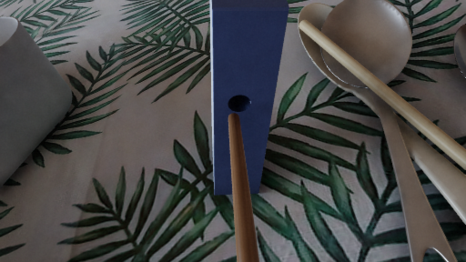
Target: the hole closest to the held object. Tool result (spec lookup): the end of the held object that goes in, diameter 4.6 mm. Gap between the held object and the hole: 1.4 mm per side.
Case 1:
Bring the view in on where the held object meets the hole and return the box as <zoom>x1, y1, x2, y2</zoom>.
<zoom>180, 90, 280, 190</zoom>
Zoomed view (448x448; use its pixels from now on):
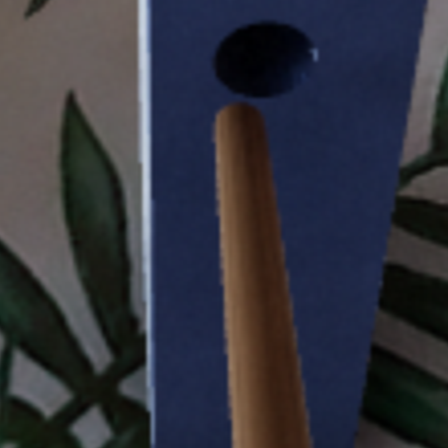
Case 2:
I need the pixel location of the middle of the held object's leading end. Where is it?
(238, 114)
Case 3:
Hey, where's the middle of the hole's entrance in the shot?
(264, 60)
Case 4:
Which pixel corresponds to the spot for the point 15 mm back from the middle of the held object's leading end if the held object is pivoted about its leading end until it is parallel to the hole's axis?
(254, 276)
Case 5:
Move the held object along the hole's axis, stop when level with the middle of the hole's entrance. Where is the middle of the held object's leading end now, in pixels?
(235, 81)
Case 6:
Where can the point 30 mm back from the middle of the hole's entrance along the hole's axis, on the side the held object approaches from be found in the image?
(306, 407)
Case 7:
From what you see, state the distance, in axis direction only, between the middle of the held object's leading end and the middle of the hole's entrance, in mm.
3.4
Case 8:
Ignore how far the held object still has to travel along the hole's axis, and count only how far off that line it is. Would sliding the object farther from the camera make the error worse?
Yes
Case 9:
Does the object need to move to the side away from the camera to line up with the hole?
No
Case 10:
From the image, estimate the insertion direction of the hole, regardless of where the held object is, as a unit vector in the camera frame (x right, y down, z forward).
[-0.07, -0.73, 0.68]
